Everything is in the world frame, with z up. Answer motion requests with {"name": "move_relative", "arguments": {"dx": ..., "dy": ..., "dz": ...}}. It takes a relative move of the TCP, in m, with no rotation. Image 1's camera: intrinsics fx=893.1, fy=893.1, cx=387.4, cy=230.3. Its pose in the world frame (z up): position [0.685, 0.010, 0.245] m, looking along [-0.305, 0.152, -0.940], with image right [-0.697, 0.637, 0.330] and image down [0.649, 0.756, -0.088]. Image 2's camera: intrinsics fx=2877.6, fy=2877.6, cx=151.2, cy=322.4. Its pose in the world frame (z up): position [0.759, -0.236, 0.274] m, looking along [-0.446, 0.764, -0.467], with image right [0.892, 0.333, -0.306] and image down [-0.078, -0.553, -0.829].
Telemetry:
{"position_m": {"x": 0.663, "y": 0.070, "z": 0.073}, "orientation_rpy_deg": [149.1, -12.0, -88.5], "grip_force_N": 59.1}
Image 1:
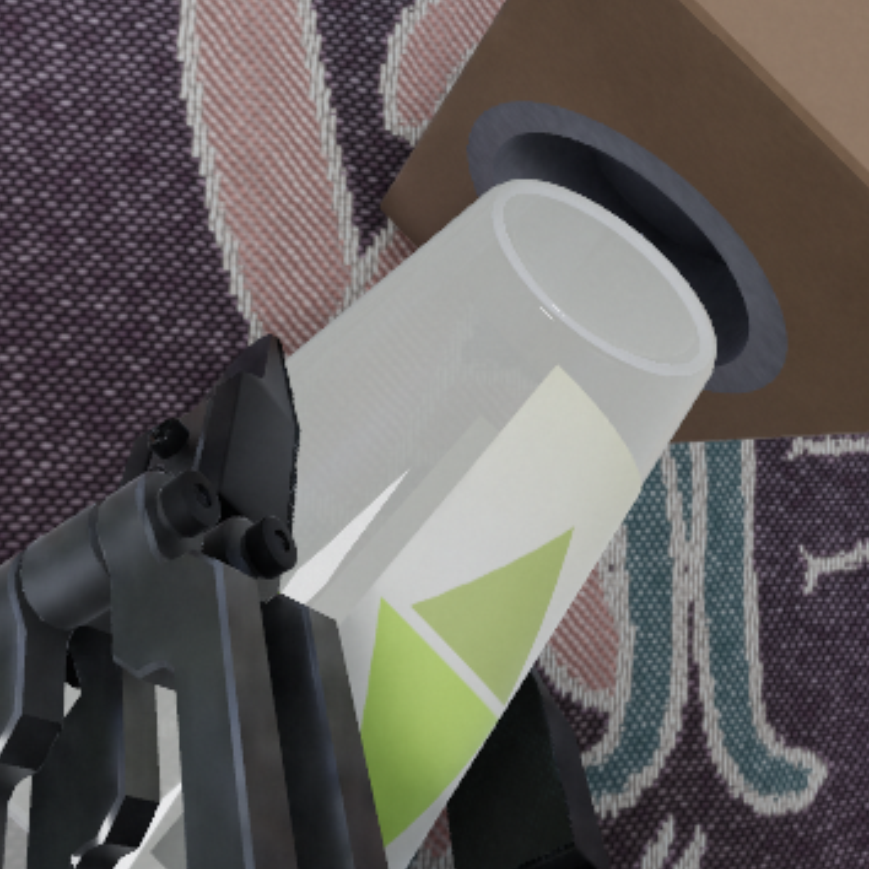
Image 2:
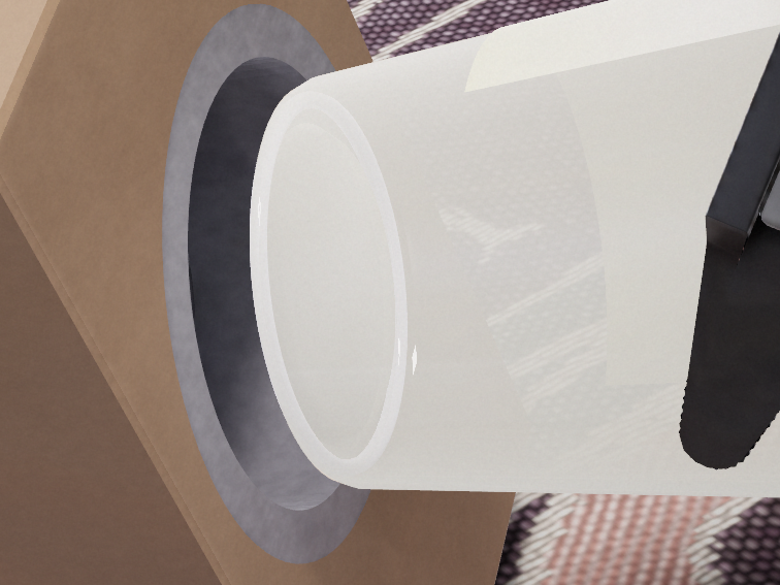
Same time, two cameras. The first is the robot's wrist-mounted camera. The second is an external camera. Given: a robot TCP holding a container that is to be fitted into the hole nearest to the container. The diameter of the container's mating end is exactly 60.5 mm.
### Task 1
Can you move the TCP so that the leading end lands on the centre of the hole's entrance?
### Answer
{"name": "move_relative", "arguments": {"dx": -0.003, "dy": -0.001, "dz": 0.003}}
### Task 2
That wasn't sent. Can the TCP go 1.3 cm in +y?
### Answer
{"name": "move_relative", "arguments": {"dx": 0.000, "dy": 0.013, "dz": 0.000}}
